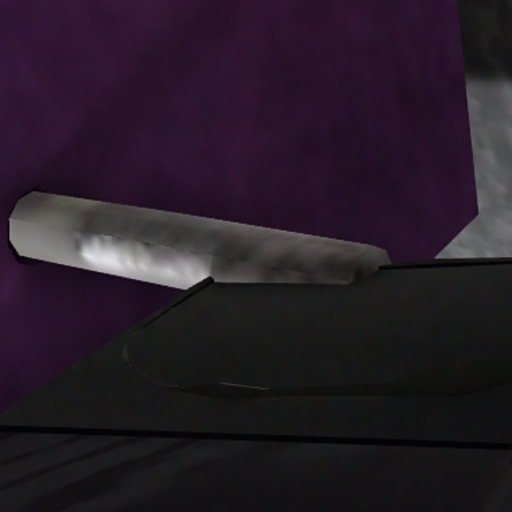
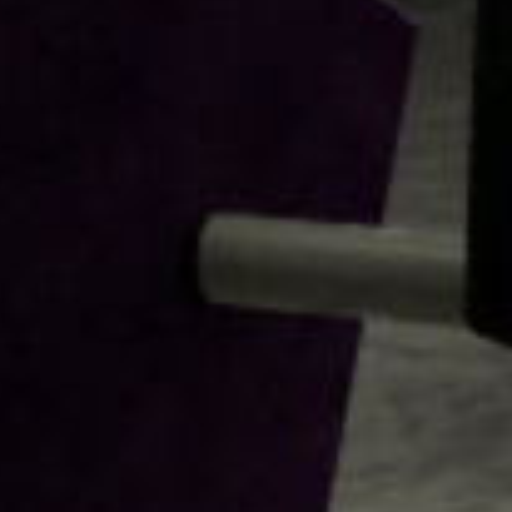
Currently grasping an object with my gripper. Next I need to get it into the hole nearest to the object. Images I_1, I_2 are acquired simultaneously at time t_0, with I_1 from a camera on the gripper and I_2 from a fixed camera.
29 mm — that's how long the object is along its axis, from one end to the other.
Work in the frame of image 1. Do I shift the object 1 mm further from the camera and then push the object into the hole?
Not yet. Swing the object's back end 4° further from the camera, pivoting on its leading end. Then make that move, and push it straight in.
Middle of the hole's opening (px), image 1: [35, 226]
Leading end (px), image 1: [33, 224]
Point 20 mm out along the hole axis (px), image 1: [260, 272]
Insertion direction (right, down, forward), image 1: [-0.75, -0.09, 0.66]
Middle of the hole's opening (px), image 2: [203, 264]
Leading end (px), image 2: [215, 257]
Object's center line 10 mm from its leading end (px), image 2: [389, 271]
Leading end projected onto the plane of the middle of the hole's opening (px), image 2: [208, 256]
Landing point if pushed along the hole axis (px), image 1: [29, 224]
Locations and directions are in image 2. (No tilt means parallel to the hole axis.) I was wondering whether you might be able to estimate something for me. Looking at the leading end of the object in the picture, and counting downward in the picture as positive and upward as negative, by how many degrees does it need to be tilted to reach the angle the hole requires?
-3°
